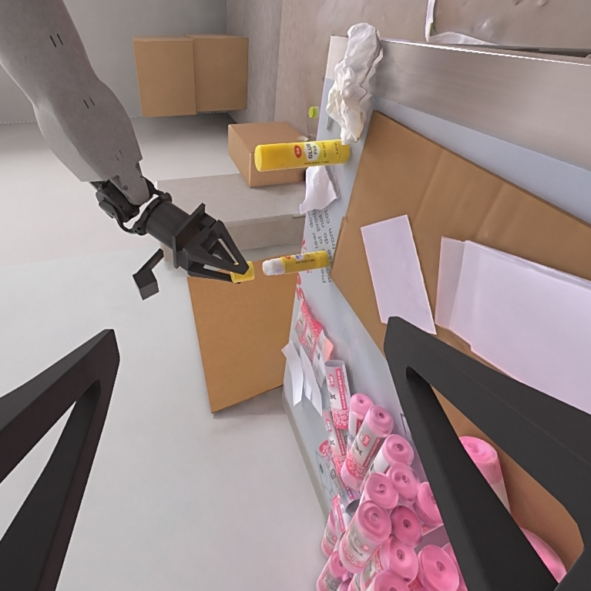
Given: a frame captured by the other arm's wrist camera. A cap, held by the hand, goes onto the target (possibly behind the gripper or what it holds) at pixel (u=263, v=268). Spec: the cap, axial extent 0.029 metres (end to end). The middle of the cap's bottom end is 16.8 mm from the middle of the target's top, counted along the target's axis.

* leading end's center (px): (251, 270)
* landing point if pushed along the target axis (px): (263, 268)
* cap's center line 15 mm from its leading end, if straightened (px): (241, 271)
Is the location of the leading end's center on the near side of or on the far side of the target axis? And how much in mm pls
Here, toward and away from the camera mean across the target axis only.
Unclear from this view: somewhere between 15 mm to the near side and 7 mm to the far side. A closer look or another angle would help.
